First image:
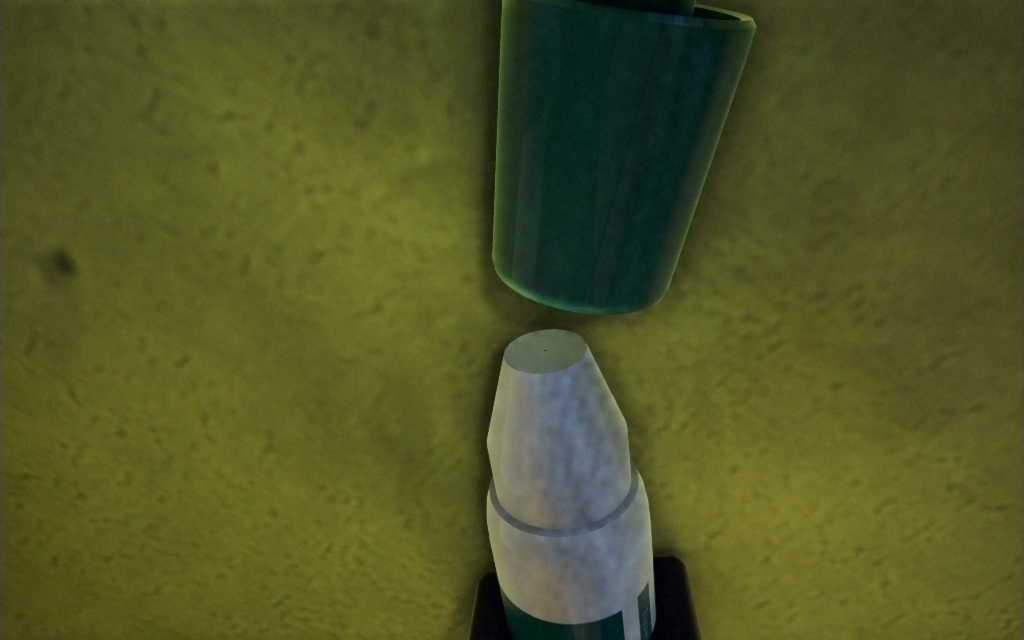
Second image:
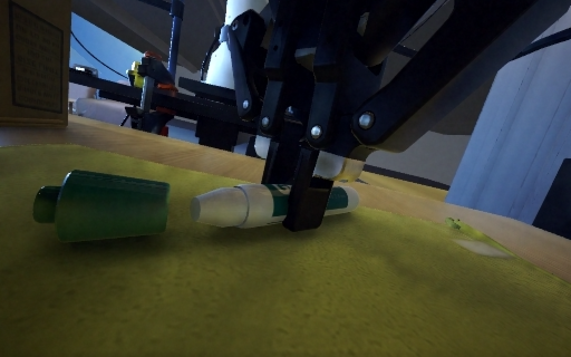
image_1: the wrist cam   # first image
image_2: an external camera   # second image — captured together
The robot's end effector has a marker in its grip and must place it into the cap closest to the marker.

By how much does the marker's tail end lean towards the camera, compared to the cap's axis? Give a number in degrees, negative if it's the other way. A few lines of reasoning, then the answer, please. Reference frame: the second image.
Leading end at (194, 209)
50 mm back along its center line: (293, 202)
If it were straight, that would be at (311, 212)
The difference has a component of 15.1 px away from the camera
At about 1.26 px/mm, that's 15.1 / 1.26 = 12.0 mm
Its tail end leans asin(12.0 / 50) = 14° that way, so its leading end points towards the camera
Final answer: -14

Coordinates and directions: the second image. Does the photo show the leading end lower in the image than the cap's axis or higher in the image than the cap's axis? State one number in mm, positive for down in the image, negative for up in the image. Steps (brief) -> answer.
Leading end at (194, 209), cap at (166, 207)
Gap along the axis ≈ 8.2 mm
Pushed straight in, it lands at (167, 208)
Its miss has a component of 0.6 px down in the image
Scale that way ≈ 3.2 px/mm
Offset = 0.6 / 3.2 = 0.2 mm
Final answer: 0.2

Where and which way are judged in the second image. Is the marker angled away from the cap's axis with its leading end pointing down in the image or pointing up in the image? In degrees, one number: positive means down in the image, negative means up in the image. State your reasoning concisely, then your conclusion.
Leading end at (194, 209)
50 mm back along its center line: (293, 202)
If it were straight, that would be at (311, 212)
The difference has a component of 9.3 px up in the image
At about 2.1 px/mm, that's 9.3 / 2.1 = 4.4 mm
Its tail end leans asin(4.4 / 50) = 5° that way, so its leading end points down in the image
Final answer: 5

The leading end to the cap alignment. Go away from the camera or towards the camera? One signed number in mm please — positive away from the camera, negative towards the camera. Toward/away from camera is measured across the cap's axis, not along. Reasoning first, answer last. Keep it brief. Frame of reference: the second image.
The second image: leading end at (194, 209), cap at (166, 207)
The first image: leading end at (545, 350), cap at (579, 273)
Let g be the gap along the axis, d the offset away from the second image's camera, and s the offset downward in the second image
s ≈ 0.2 mm
In the second image it looks 8.3 mm out along the axis: 1.0 g - 0.07 d = 8.3
In the first image it looks -1.9 mm across the axis (right is positive): 0.88 d - 0.48 s = -1.9
Solving: g = 8.2 mm, d = -2.0 mm
Final answer: 2.0

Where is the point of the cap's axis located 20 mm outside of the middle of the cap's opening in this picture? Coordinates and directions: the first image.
(547, 445)

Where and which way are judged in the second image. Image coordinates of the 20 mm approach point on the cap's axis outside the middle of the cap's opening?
(227, 209)

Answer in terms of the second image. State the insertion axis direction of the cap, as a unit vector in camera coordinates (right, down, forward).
[-0.84, -0.10, -0.53]

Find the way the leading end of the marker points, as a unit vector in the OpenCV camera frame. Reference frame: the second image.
[-0.69, -0.04, -0.72]

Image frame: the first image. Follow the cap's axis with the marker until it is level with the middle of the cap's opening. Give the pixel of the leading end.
(558, 273)

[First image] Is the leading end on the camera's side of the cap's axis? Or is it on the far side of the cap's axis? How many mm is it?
camera's side, 0.8 mm

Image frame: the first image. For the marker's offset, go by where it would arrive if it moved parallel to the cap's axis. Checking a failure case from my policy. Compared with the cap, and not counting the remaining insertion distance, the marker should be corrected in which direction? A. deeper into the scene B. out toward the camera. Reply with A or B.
A

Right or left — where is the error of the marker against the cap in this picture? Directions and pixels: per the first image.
Left

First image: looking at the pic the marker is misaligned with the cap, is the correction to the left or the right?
to the right
